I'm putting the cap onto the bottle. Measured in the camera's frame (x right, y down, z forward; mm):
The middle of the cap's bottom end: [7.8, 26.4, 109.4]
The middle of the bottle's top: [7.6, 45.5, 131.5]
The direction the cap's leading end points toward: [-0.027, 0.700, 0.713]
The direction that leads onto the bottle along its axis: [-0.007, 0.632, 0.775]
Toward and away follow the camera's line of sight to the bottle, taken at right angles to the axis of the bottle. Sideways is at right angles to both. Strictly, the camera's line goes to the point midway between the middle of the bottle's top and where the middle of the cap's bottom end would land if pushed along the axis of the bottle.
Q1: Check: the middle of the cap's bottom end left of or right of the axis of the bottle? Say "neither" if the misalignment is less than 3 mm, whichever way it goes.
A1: neither
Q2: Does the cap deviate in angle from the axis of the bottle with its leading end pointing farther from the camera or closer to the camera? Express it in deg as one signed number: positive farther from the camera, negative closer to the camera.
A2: -5
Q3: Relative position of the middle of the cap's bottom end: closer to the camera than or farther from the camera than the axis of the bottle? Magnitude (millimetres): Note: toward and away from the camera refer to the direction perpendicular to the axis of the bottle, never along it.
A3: 0.8 mm farther
